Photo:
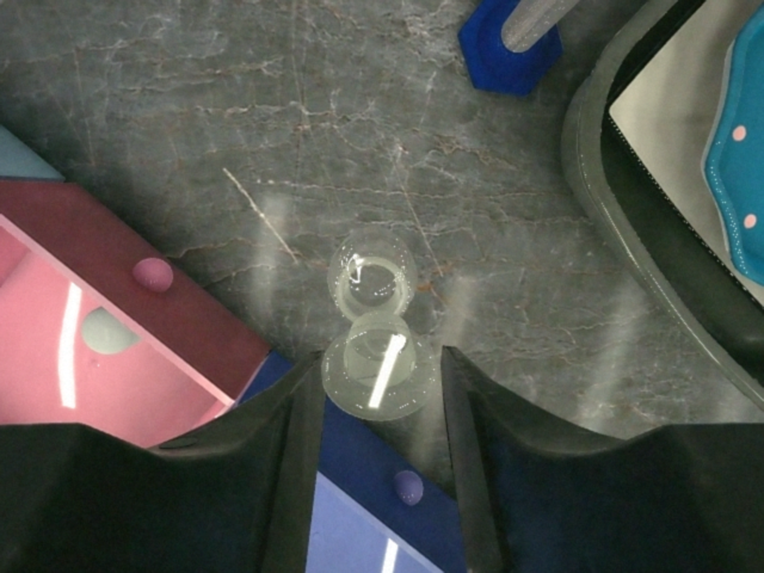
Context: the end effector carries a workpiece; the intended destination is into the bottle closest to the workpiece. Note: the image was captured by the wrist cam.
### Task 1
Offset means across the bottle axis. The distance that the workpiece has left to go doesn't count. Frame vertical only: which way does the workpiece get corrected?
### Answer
Toward the top

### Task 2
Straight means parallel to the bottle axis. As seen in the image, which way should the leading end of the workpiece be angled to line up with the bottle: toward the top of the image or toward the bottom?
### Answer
bottom

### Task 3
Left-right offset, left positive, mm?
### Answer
-3 mm

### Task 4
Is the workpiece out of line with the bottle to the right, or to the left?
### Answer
right
